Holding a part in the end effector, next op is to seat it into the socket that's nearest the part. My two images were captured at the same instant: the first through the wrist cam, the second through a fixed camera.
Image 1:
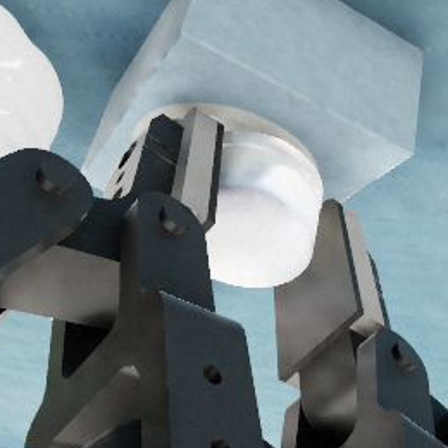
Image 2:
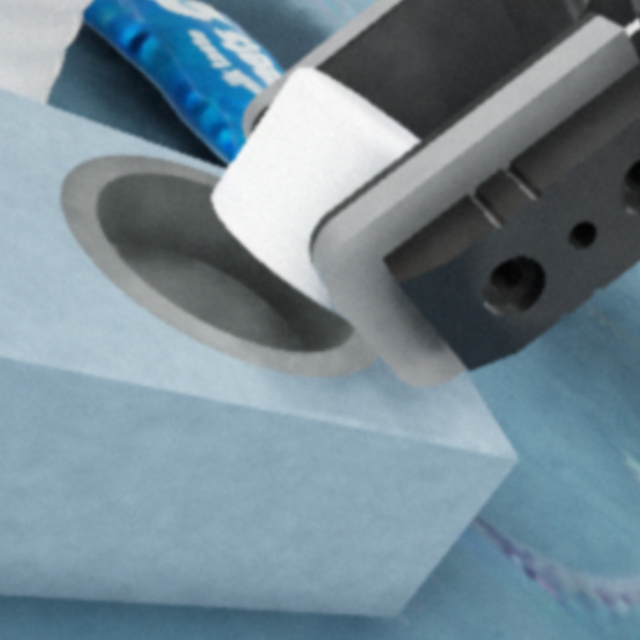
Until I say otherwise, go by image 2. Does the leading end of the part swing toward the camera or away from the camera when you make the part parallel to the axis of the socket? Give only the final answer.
away
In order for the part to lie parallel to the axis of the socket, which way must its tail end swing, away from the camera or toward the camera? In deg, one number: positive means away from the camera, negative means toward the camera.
-9.5
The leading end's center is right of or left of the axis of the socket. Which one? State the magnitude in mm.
right, 8.6 mm
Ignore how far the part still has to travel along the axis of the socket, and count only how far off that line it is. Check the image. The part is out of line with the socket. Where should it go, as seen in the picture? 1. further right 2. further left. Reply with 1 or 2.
2
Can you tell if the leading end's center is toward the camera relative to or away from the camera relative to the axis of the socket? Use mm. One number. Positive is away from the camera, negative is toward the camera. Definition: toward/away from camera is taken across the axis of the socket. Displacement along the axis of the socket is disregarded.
-1.1
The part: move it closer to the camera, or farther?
Farther
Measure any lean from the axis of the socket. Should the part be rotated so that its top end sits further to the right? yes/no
no
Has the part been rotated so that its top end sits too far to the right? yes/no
yes
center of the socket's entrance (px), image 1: (224, 165)
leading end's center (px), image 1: (255, 179)
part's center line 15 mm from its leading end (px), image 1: (241, 230)
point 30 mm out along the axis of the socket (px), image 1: (193, 283)
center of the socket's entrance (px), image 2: (234, 256)
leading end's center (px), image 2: (311, 265)
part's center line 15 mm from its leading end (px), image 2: (387, 167)
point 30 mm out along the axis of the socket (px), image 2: (355, 43)
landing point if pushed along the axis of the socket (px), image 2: (293, 295)
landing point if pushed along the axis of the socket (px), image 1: (259, 162)
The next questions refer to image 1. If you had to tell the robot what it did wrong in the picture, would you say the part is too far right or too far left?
I'd say it's too far right.
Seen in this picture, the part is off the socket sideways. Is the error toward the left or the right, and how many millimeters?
Toward the right, 7.3 mm
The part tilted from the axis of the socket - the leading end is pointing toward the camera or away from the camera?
away
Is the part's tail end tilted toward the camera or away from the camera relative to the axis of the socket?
toward
